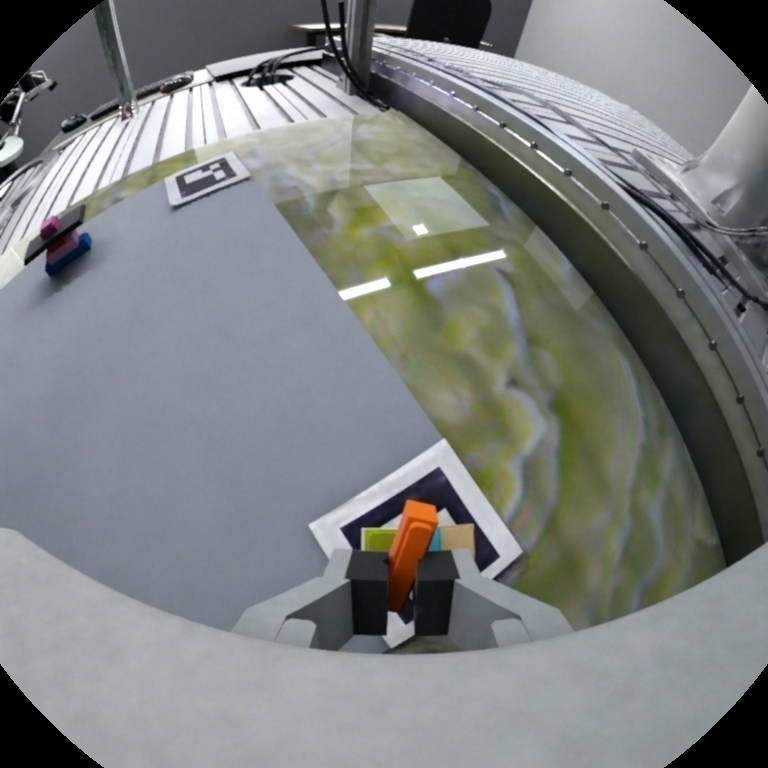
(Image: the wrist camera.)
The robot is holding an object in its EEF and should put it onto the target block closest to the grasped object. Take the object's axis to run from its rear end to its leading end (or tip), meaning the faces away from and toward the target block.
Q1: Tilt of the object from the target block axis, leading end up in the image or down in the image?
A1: Up
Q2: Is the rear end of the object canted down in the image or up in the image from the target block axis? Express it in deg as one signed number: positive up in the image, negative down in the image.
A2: -28.8
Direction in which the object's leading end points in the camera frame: [0.04, -0.08, 1.00]
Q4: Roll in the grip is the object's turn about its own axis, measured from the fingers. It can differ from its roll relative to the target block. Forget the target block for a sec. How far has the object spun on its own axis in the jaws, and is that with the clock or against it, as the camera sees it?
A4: 15.1 degrees with the clock
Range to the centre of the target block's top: 11.2 cm
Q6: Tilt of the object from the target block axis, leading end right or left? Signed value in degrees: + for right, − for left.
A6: 7.7
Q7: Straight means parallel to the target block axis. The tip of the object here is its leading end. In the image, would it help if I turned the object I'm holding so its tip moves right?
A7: No
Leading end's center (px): (404, 550)
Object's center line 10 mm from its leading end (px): (405, 570)
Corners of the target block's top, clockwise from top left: (368, 532), (409, 531), (410, 571), (368, 572)
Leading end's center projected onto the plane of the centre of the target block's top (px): (396, 546)
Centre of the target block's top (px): (389, 552)
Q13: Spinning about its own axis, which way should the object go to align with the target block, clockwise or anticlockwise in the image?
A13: It should go anticlockwise.
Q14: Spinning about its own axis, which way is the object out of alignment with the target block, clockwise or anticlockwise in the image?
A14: It's out clockwise.
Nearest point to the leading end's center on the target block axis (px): (396, 557)
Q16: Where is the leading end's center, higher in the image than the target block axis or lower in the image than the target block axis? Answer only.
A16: Higher
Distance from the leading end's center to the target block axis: 3.0 mm
